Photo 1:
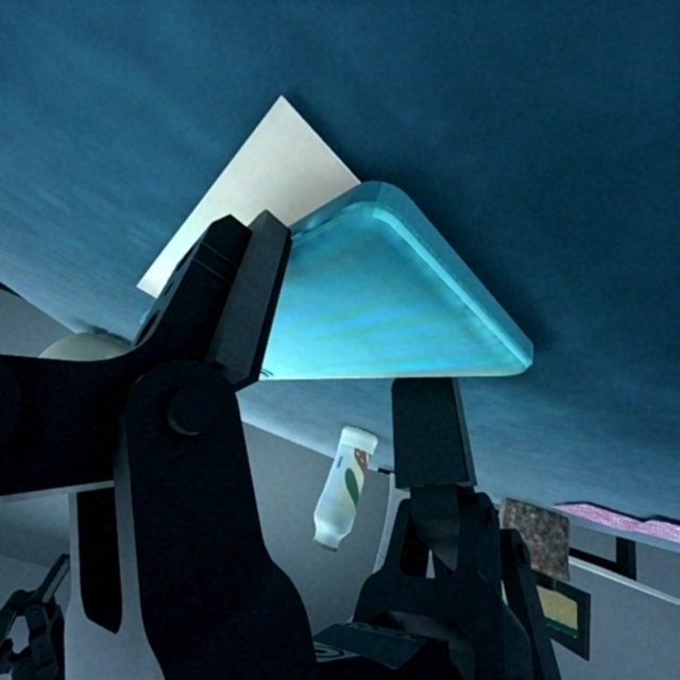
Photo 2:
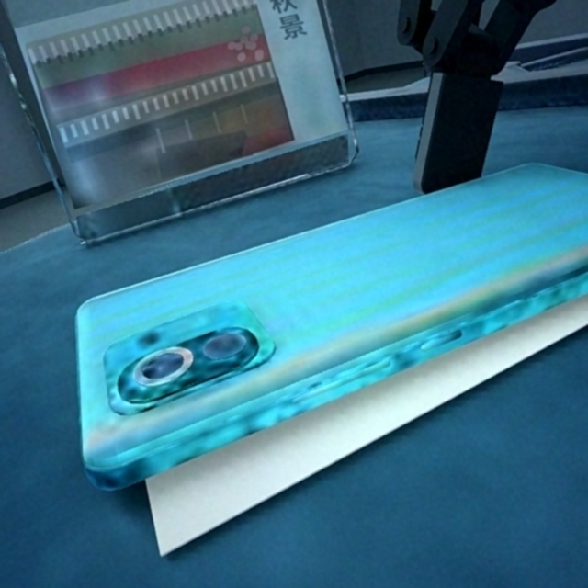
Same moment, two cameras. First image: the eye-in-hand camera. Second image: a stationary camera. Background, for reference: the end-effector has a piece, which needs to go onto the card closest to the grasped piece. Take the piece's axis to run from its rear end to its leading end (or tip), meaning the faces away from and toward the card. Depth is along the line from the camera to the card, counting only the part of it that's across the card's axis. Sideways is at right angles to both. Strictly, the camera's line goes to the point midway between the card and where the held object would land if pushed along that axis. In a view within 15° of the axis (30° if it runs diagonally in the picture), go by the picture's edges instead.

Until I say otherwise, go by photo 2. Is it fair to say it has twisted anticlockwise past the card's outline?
No
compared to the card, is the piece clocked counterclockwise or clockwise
clockwise
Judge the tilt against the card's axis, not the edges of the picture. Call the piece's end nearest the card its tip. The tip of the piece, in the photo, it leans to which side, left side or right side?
left
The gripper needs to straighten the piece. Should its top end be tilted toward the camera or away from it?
away
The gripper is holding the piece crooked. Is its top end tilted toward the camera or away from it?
toward
